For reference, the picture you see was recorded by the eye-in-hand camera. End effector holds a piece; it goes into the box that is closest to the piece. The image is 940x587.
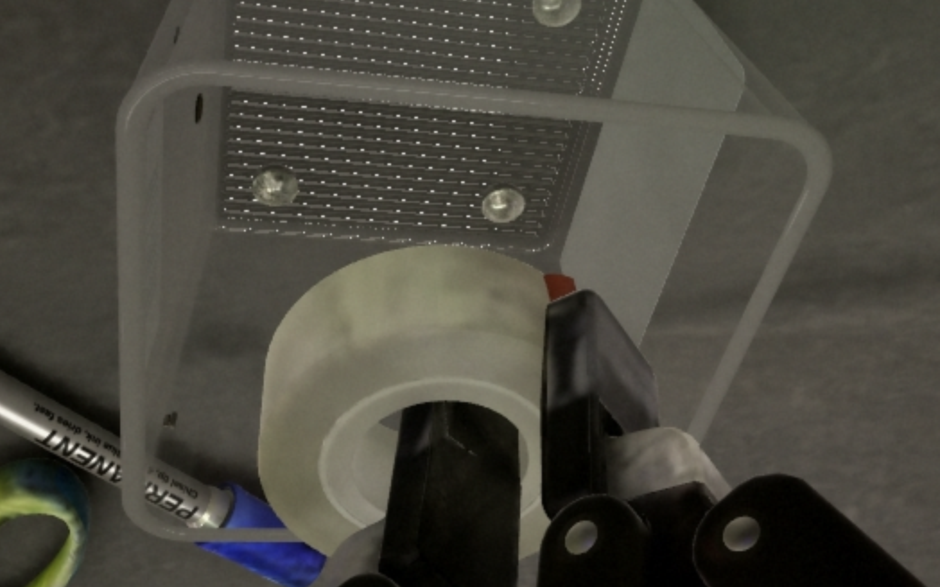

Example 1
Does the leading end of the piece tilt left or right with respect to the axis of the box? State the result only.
Right

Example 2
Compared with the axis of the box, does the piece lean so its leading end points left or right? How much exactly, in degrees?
Right, 2°

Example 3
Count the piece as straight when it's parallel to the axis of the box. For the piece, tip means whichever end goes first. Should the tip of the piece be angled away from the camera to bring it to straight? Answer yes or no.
no

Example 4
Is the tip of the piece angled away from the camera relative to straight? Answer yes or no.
yes

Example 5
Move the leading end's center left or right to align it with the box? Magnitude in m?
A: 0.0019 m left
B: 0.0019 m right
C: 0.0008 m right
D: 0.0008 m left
B

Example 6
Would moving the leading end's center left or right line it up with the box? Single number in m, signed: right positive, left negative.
0.0019

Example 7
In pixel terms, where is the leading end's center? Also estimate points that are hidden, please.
(439, 373)

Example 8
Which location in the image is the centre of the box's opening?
(449, 359)

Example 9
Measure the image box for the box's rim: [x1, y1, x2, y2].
[142, 79, 829, 534]

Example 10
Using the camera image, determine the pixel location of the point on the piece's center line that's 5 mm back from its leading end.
(440, 395)

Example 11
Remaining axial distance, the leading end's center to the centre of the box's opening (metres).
0.0029 m

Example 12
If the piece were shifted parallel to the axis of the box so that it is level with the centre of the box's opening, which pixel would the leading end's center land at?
(437, 360)

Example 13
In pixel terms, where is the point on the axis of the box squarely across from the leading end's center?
(451, 372)
